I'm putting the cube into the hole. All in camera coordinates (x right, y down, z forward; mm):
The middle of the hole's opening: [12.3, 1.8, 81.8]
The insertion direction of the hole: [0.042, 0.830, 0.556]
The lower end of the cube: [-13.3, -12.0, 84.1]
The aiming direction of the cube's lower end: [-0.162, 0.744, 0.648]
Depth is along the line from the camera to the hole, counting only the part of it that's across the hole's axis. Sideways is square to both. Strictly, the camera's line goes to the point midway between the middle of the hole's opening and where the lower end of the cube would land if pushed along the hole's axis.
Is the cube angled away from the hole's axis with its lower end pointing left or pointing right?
Left

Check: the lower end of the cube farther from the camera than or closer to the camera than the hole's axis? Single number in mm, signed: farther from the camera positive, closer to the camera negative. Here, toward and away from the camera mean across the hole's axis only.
10.3

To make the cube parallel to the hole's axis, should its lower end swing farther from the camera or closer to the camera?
Closer

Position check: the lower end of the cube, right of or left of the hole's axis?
Left
